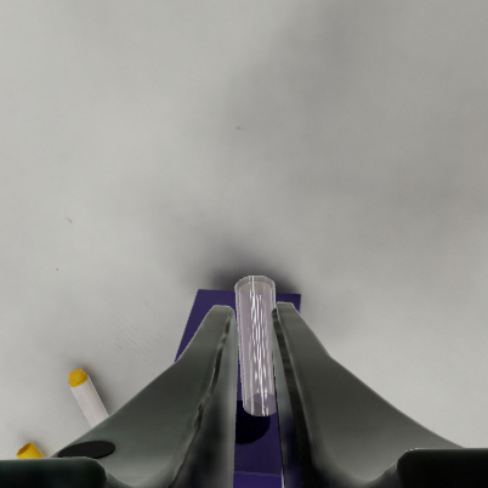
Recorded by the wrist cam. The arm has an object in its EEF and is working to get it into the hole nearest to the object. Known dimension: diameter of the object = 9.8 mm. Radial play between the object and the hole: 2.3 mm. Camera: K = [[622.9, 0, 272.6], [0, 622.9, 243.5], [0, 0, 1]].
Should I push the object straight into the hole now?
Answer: Not yet. Tilt the object's tail end 8 deg towards the camera, pivoting on its leading end. Move the object 5.2 mm left. Then push it straight in.
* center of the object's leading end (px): (262,403)
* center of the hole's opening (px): (242,421)
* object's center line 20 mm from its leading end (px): (258,338)
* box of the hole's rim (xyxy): [215, 399, 270, 443]
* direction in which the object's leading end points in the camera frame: [0.04, 0.90, 0.43]
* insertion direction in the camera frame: [0.02, 0.83, 0.56]
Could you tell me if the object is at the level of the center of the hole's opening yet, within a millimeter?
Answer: no
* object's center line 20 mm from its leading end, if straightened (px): (259,345)
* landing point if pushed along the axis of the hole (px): (262,417)
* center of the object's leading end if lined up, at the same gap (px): (241,406)
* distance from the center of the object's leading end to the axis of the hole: 5.2 mm
